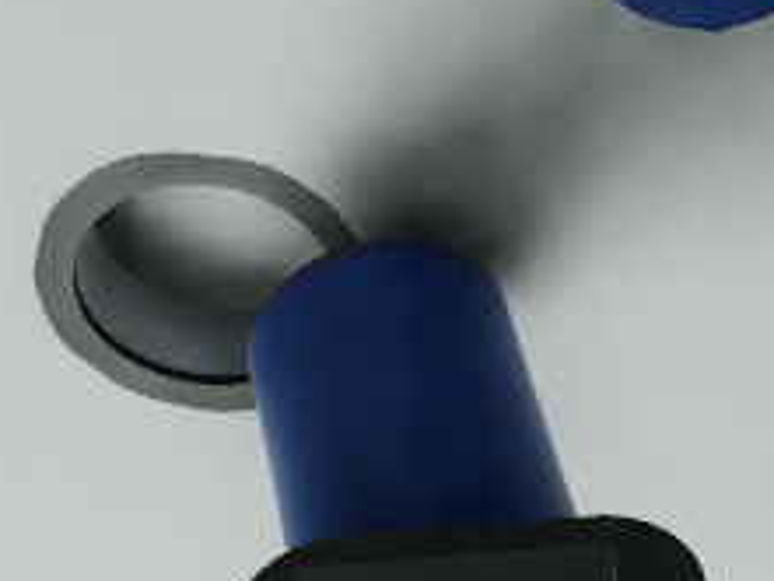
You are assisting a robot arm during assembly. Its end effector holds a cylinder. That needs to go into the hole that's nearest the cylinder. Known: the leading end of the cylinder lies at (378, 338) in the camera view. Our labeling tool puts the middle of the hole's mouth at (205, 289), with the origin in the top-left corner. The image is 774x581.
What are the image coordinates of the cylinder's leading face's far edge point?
(364, 435)
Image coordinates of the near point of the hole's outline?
(215, 185)
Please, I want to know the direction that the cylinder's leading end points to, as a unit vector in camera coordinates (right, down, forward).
[-0.15, -0.66, 0.73]
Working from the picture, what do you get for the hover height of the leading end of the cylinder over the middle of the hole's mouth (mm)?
5.7
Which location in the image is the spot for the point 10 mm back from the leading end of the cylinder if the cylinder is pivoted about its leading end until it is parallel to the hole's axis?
(367, 454)
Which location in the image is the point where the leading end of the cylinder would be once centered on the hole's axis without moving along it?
(195, 350)
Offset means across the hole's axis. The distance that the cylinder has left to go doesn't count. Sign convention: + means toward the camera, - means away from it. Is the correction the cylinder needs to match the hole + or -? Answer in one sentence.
The correction is -.
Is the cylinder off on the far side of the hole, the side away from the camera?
No
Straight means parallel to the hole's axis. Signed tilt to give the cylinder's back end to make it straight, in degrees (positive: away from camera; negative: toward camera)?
+4°
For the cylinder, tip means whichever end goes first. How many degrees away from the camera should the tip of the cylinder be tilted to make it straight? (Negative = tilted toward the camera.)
-4°
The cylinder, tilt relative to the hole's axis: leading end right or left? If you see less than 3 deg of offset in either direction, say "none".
Left
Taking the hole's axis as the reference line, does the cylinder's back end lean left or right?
Right
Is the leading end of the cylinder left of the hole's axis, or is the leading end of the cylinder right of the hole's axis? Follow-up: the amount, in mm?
11.1 mm right
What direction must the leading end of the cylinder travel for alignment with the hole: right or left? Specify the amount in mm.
11.1 mm left
